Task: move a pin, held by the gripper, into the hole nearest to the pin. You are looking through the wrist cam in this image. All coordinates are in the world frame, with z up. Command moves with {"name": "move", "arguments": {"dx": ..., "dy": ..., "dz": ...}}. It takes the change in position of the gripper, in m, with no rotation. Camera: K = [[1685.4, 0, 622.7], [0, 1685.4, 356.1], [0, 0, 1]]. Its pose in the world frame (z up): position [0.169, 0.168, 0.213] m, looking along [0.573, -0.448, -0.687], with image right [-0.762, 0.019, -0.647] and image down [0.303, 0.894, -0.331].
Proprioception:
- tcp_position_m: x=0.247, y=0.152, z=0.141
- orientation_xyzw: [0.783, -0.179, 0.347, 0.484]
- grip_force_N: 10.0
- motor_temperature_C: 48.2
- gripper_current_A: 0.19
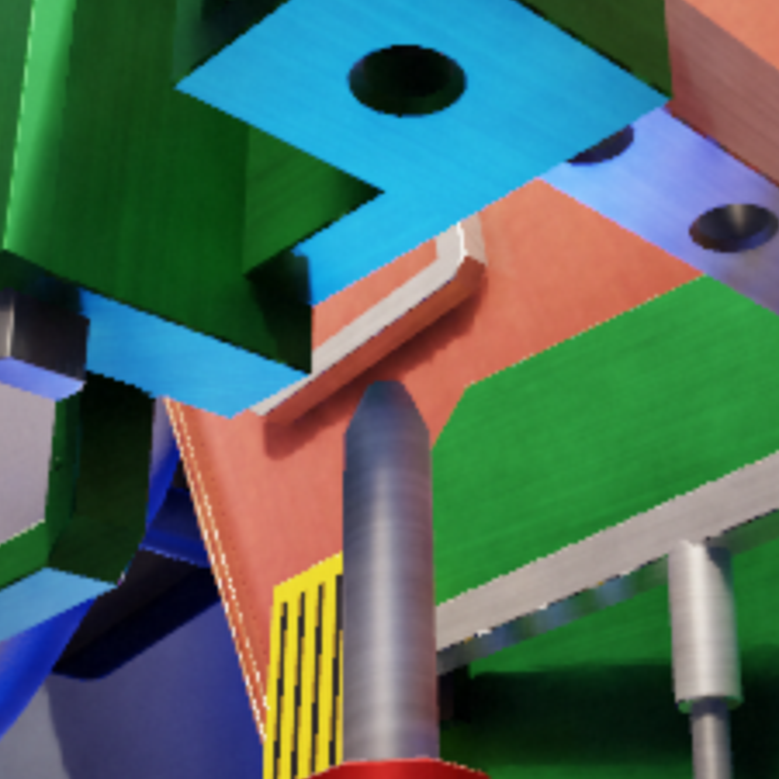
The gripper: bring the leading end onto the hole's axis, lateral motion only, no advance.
{"name": "move", "arguments": {"dx": -0.007, "dy": 0.000, "dz": 0.004}}
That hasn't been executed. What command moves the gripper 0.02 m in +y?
{"name": "move", "arguments": {"dx": 0.000, "dy": 0.020, "dz": 0.000}}
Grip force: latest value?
10.0 N
